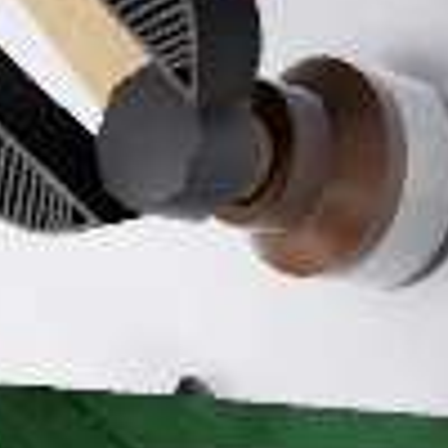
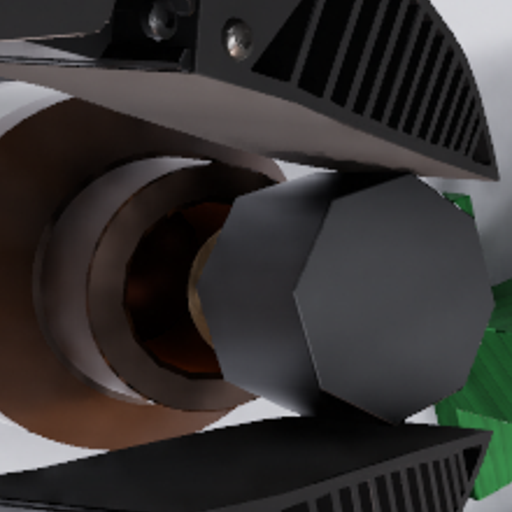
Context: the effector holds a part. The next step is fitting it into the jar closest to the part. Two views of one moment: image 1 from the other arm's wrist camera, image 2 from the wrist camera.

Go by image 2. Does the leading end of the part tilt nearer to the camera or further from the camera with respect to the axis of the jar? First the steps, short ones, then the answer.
If it were straight, the part would be seen about 32° from end-on
It's seen about 36° from end-on
Its tail end leans 36 - 32 = 4° further from the camera, so its leading end points nearer to the camera
Answer: Nearer
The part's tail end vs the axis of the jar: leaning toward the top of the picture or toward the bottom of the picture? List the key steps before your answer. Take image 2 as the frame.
Leading end at x=252, y=290
20 mm back along its center line: x=354, y=296
If it were straight, that would be at x=340, y=309
The difference has a component of 16.1 px toward the top of the picture
At about 7.77 px/mm, that's 16.1 / 7.77 = 2.1 mm
Its tail end leans asin(2.1 / 20) = 6° that way, so its leading end points toward the bottom of the picture
Answer: Up
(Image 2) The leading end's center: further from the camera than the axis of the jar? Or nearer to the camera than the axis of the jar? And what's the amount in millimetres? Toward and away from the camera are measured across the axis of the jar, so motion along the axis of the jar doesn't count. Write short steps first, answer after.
Image 2: leading end at x=252, y=290, jar at x=218, y=288
Image 1: leading end at x=239, y=158, jar at x=242, y=151
Let g be the gap along the axis, d the offset away from image 2's camera, and s the offset downward in image 2
s ≈ -0.8 mm
In image 2 it looks 4.1 mm out along the axis: 0.51 g + 0.86 d = 4.1
In image 1 it looks 0.4 mm out along the axis: 0.77 g - 0.47 d + 0.43 s = 0.4
Solving: g = 2.8 mm, d = 3.1 mm
Answer: 3.1 mm further
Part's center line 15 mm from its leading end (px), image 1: x=192, y=146
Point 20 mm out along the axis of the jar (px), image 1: x=171, y=137
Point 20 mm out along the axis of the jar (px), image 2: x=305, y=307
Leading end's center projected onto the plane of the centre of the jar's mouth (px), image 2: x=240, y=288
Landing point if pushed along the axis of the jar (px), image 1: x=249, y=159
